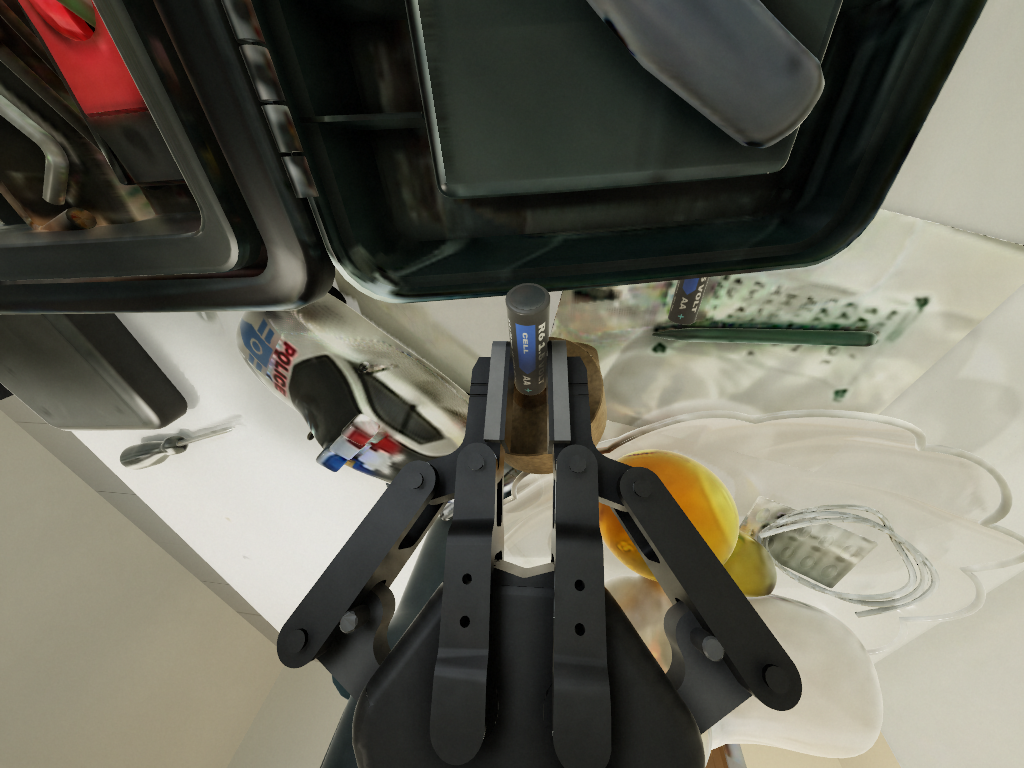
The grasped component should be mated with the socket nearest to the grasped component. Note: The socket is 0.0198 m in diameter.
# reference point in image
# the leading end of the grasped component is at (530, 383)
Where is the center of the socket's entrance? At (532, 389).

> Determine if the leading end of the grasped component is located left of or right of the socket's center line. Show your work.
Leading end at (530, 383), socket at (532, 389)
Gap along the axis ≈ 8.7 mm
Pushed straight in, it lands at (535, 393)
Its miss has a component of 1.5 px right
Scale that way ≈ 2.18 px/mm
Offset = 1.5 / 2.18 = 0.7 mm
Final answer: right
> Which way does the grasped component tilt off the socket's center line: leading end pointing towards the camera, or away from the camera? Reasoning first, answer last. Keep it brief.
Leading end at (530, 383)
30 mm back along its center line: (529, 338)
If it were straight, that would be at (510, 339)
The difference has a component of 5.2 px towards the camera
At about 2.03 px/mm, that's 5.2 / 2.03 = 2.6 mm
Its tail end leans asin(2.6 / 30) = 5° that way, so its leading end points away from the camera
Final answer: away
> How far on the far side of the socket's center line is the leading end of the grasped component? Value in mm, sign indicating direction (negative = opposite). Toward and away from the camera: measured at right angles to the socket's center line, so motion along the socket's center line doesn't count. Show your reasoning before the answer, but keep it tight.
Leading end at (530, 383), socket at (532, 389)
Gap along the axis ≈ 8.7 mm
Pushed straight in, it lands at (535, 393)
Its miss has a component of 4.9 px towards the camera
Scale that way ≈ 1.81 px/mm
Offset = 4.9 / 1.81 = 2.7 mm
Final answer: -2.7
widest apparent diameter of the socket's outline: 43 px
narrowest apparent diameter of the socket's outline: 35 px
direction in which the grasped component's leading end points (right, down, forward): [0.07, 0.54, 0.84]
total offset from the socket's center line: 2.8 mm
